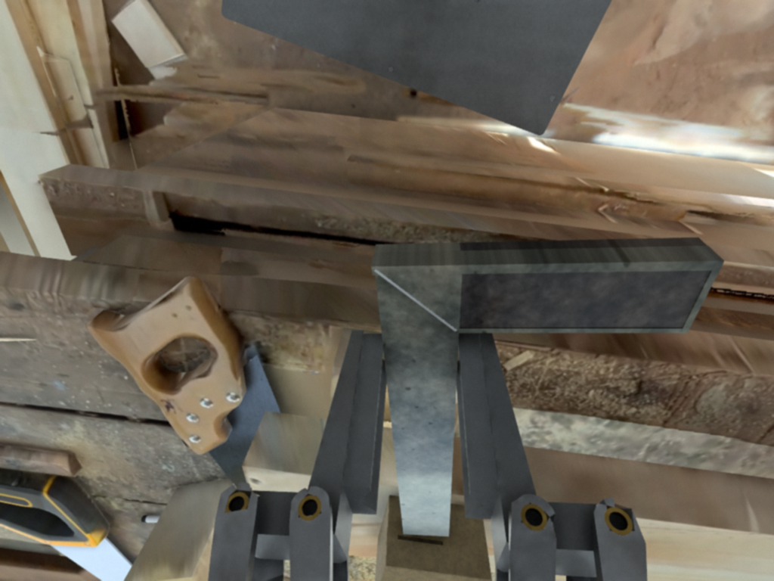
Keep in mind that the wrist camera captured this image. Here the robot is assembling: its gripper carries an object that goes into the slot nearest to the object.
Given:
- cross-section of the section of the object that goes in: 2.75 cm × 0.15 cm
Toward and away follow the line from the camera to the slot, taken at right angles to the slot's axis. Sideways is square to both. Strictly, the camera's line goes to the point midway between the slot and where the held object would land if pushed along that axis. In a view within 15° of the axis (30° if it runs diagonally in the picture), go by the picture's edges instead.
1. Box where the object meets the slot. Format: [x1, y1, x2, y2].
[350, 420, 480, 550]
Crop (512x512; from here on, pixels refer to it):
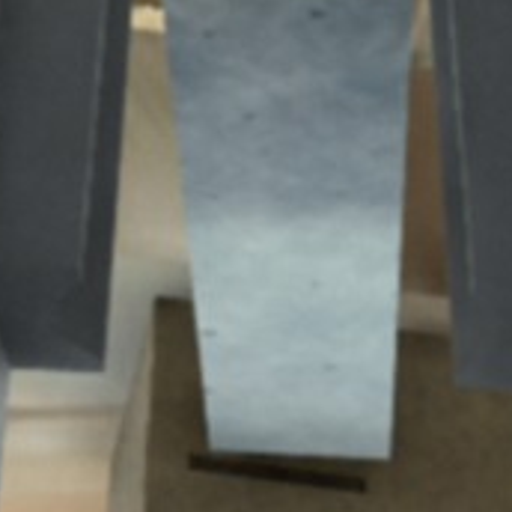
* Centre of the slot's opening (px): (277, 473)
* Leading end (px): (299, 449)
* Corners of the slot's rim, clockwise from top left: (188, 453), (365, 477), (366, 494), (187, 469)
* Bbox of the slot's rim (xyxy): [187, 453, 366, 494]
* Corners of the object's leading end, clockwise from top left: (210, 439), (389, 448), (389, 459), (210, 449)
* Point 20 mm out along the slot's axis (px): (302, 406)
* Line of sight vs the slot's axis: 29°
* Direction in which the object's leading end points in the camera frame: [0.07, 0.79, 0.60]
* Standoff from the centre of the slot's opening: 9 mm
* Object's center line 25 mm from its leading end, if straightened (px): (333, 360)
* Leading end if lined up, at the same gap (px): (287, 445)
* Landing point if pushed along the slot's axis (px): (288, 477)
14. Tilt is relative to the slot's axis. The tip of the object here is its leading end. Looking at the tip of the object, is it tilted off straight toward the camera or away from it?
Away
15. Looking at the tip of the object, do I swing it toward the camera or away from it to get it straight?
Toward
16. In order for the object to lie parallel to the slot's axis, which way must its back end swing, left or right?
Right
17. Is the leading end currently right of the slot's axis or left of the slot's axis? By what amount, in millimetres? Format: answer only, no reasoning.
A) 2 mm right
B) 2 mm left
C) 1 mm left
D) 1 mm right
A
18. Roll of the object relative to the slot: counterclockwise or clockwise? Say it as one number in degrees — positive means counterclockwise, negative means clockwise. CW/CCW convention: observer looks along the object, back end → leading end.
-1
